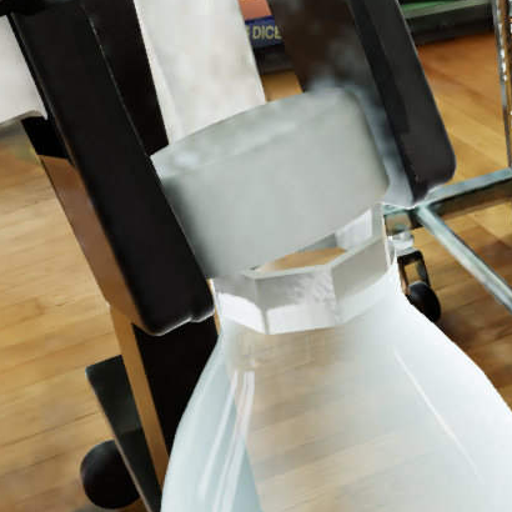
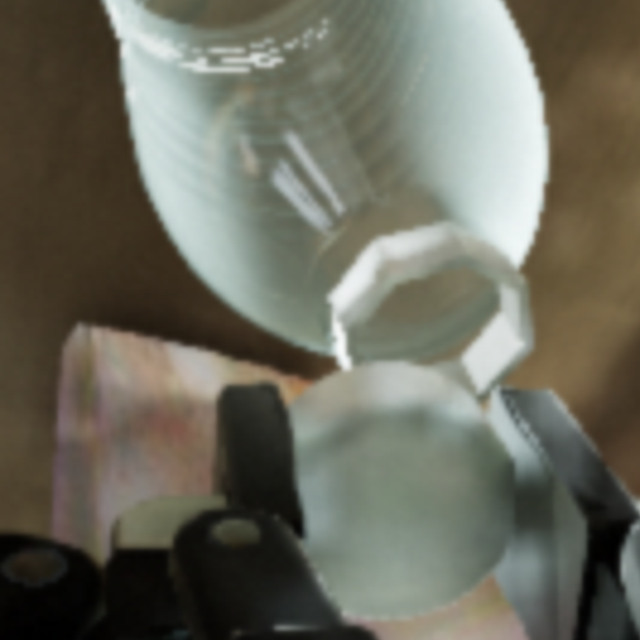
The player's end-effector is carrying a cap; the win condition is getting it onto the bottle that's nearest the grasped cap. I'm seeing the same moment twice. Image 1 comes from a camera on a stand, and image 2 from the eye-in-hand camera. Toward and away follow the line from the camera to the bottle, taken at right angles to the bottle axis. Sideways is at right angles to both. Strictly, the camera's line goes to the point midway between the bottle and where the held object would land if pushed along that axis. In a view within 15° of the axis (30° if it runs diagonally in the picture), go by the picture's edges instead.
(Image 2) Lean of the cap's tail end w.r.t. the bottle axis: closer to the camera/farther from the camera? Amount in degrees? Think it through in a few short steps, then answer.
If it were straight, the cap would be seen about 43° from end-on
It's seen about 28° from end-on
Its tail end leans 43 - 28 = 15° closer to the camera, so its leading end points farther from the camera
So: closer, 15°
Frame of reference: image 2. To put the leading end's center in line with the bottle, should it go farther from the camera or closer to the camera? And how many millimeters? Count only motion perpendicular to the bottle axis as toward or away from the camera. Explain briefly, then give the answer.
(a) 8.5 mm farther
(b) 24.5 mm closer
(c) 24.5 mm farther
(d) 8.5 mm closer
Image 2: leading end at [378, 471], bottle at [439, 341]
Image 1: leading end at [272, 226], bottle at [295, 231]
Let g be the gap along the axis, d the offset away from image 2's camera, and s the offset to the right in image 2
s ≈ -13.0 mm
In image 2 it looks 11.4 mm out along the axis: 0.62 g + 0.78 d + 0.05 s = 11.4
In image 1 it looks 1.2 mm out along the axis: 0.9 g - 0.3 d + 0.32 s = 1.2
Solving: g = 8.8 mm, d = 8.5 mm
So: d
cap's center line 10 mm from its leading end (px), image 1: [241, 148]
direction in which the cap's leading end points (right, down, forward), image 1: [0.37, 0.90, 0.24]
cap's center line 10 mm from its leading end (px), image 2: [392, 509]
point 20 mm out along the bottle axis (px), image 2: [487, 442]
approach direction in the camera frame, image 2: [-0.09, -0.59, 0.80]
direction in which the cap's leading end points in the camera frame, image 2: [0.00, -0.38, 0.93]
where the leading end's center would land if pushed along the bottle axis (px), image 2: [362, 428]
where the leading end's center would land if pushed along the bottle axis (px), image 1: [286, 290]
